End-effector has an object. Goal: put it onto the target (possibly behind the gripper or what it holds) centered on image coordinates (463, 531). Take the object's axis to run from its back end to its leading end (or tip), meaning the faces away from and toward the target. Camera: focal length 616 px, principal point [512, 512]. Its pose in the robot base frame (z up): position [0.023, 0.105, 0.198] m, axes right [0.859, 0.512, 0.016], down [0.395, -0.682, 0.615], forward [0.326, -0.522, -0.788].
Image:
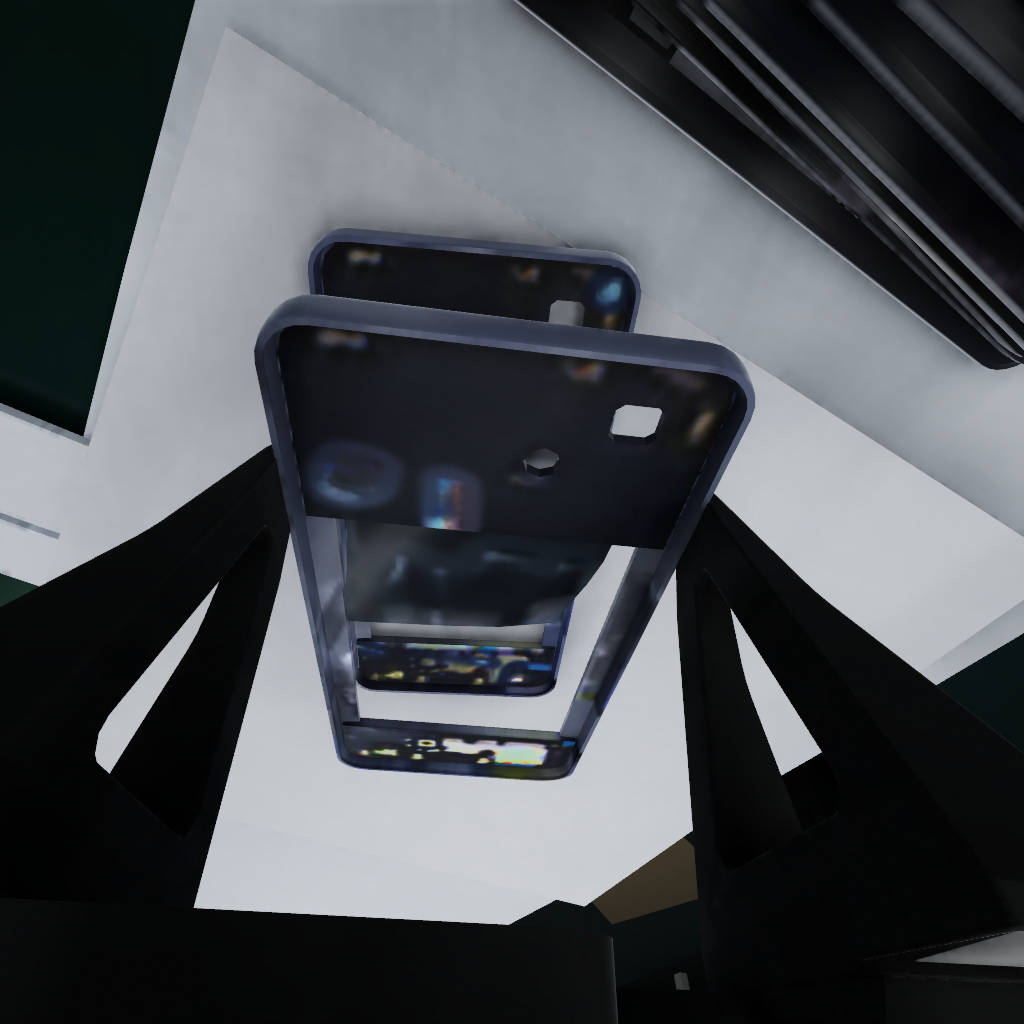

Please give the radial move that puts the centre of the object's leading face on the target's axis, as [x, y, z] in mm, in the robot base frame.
[-1.9, -6.9, 0.0]
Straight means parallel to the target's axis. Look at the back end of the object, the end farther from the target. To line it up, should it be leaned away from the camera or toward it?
Toward it
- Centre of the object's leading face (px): [475, 620]
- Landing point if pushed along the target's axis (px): [479, 518]
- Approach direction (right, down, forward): [-0.02, -0.62, 0.79]
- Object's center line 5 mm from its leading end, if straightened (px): [474, 636]
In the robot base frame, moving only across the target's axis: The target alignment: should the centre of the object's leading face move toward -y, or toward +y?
-y
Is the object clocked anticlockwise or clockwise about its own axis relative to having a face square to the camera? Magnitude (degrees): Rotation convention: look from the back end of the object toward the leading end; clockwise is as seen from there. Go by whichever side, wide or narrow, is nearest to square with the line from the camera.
Clockwise, 2°
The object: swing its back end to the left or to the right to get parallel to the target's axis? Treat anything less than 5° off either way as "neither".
neither
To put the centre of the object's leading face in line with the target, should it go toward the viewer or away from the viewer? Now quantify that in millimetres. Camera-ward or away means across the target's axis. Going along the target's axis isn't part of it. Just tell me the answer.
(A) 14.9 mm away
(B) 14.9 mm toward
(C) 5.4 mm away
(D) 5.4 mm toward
C
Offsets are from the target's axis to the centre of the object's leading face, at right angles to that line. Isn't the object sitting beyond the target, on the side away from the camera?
No
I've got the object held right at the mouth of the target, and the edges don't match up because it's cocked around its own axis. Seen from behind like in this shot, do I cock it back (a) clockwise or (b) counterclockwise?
b
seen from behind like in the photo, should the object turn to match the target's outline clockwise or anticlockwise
anticlockwise
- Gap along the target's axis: 40.3 mm
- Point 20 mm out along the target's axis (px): [460, 577]
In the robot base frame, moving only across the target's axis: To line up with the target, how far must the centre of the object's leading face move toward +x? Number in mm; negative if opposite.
-1.9
